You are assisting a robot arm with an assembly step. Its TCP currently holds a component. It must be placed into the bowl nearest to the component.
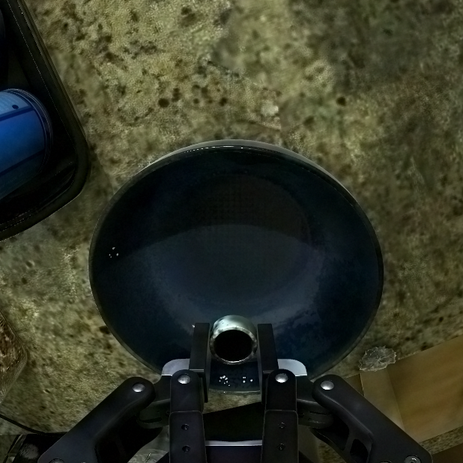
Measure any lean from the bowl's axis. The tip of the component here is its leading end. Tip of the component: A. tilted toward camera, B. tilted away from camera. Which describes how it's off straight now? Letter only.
B
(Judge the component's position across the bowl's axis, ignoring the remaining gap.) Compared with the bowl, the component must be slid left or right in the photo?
Left
